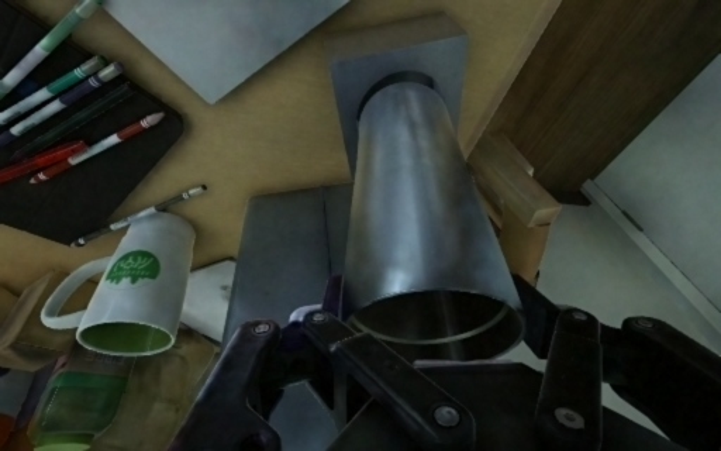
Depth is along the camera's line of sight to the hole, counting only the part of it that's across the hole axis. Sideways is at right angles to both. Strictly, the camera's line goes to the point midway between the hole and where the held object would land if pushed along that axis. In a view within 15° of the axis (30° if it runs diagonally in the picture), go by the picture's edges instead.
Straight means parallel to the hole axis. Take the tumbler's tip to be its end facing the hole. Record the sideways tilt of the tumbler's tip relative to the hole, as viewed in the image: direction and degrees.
Right, 8°
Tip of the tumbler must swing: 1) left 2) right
1
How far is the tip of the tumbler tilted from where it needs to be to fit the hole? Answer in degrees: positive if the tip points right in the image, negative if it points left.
+8°
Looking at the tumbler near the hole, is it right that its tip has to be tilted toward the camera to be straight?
Yes
